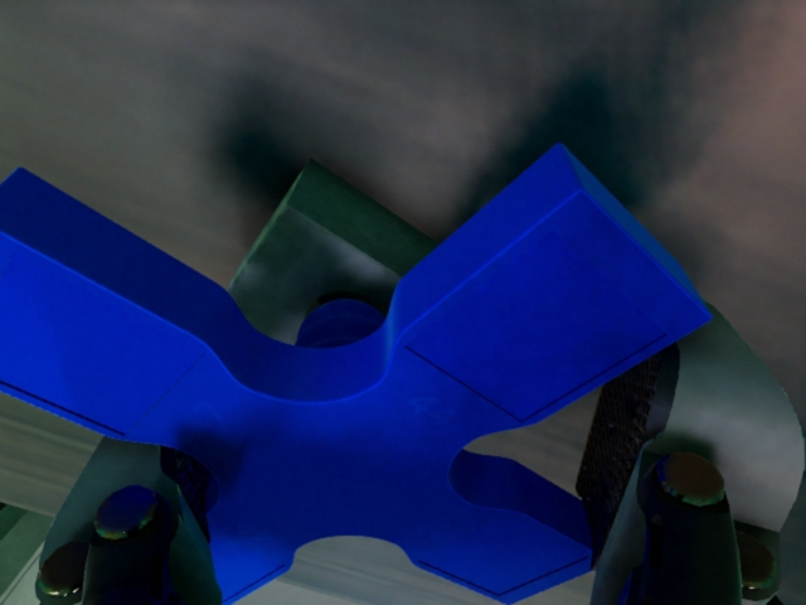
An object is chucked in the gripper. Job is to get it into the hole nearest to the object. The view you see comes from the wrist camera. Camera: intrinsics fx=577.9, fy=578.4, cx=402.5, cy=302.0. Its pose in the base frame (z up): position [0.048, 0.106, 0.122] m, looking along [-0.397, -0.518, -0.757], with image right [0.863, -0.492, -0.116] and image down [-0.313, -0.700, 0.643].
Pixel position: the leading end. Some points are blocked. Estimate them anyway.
(348, 324)
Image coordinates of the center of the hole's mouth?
(349, 327)
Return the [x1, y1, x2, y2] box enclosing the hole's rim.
[303, 291, 396, 360]
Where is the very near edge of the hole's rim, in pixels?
(359, 293)
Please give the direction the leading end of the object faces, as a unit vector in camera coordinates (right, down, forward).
[-0.01, -0.65, 0.76]
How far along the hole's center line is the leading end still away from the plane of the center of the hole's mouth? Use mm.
4 mm
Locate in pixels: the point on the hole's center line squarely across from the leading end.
(346, 340)
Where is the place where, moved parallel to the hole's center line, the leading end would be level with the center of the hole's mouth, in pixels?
(352, 312)
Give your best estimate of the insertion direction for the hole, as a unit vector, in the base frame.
[0.00, 0.00, -1.00]
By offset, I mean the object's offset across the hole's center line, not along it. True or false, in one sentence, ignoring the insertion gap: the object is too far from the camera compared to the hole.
False, it is not too far from the camera.
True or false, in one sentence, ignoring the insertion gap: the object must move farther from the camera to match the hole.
True, it must move farther from the camera.
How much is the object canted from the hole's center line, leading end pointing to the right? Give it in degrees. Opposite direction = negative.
-6.9
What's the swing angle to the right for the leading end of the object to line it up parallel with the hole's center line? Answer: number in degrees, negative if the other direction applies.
6.9
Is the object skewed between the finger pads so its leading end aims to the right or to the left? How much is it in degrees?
0.2 deg left
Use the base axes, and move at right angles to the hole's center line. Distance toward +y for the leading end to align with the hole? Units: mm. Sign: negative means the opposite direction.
-4
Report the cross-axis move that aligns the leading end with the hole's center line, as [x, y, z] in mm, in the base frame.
[-3.3, -4.0, 0.0]
